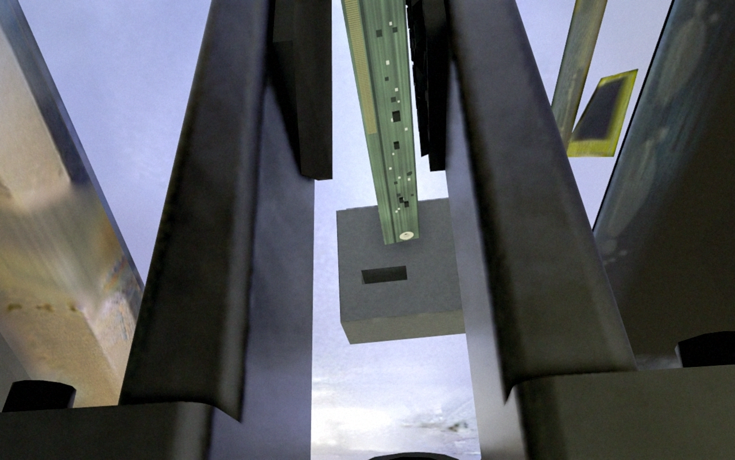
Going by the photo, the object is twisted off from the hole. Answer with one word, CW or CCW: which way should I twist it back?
CW
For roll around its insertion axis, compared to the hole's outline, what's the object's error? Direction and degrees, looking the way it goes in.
Counterclockwise 6°
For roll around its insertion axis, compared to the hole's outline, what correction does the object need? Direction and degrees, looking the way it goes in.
Clockwise 6°
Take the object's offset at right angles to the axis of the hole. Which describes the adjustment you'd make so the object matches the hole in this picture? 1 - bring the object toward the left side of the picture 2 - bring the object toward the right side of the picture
1
